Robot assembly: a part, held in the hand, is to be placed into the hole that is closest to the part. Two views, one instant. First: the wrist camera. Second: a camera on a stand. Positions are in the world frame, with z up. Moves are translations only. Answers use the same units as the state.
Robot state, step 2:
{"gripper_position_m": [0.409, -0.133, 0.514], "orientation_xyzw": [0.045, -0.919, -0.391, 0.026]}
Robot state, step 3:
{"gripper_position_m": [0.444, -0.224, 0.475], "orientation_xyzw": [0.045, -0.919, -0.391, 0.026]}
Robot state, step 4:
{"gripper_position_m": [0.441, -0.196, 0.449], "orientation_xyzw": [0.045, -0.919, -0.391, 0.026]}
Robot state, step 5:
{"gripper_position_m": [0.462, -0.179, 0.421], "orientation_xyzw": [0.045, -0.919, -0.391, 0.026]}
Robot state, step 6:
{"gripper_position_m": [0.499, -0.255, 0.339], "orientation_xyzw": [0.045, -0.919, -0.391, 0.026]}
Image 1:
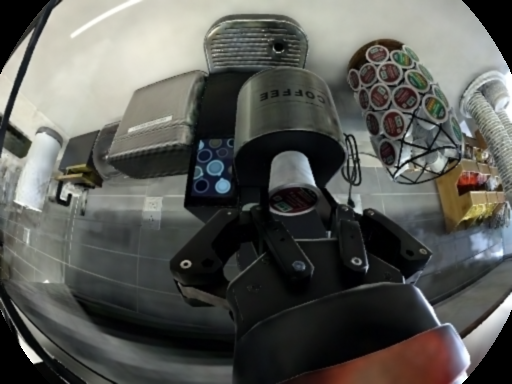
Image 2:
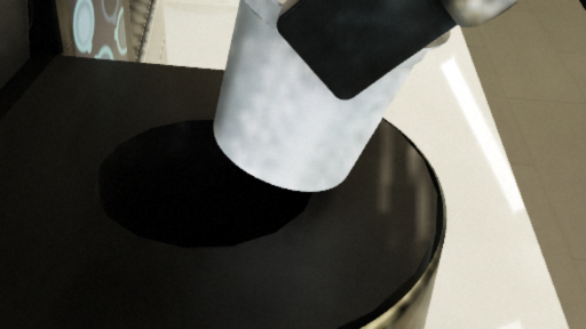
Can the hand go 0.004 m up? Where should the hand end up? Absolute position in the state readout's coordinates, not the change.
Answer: [0.499, -0.255, 0.343]
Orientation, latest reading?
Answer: [0.045, -0.919, -0.391, 0.026]
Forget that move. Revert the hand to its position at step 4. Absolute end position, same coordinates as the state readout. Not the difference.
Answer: [0.441, -0.196, 0.449]
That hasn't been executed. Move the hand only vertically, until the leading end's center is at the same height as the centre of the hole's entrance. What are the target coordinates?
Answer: [0.499, -0.255, 0.331]
